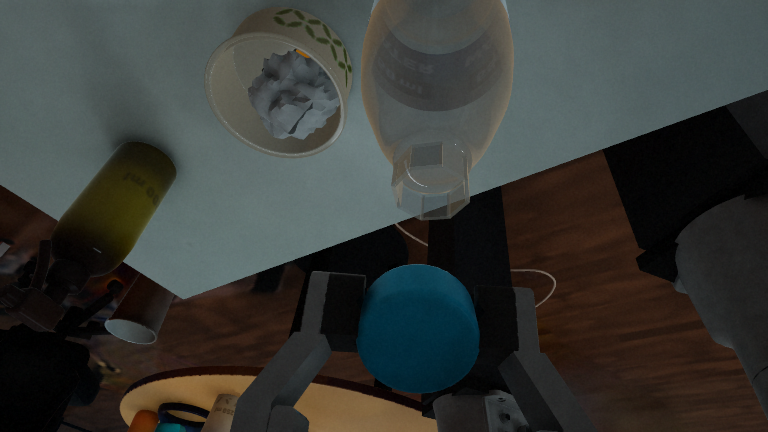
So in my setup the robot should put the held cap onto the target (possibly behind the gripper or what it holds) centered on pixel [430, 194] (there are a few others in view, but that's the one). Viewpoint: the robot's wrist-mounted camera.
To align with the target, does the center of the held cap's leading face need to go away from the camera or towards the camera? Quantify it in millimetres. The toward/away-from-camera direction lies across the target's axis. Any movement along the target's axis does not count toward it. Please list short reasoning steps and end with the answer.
Leading end at (417, 312), target at (430, 194)
Gap along the axis ≈ 37.0 mm
Pushed straight on, it lands at (422, 215)
Its miss has a component of 21.7 px away from the camera
Scale that way ≈ 2.15 px/mm
Offset = 21.7 / 2.15 = 10.1 mm
=> 10.1 mm towards
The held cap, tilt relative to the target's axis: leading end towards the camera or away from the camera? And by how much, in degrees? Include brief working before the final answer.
If it were straight, the held cap would be seen about 59° from end-on
It's seen about 33° from end-on
Its tail end leans 59 - 33 = 26° towards the camera, so its leading end points away from the camera
=> 26° away
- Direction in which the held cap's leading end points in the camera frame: [0.06, -0.35, 0.93]
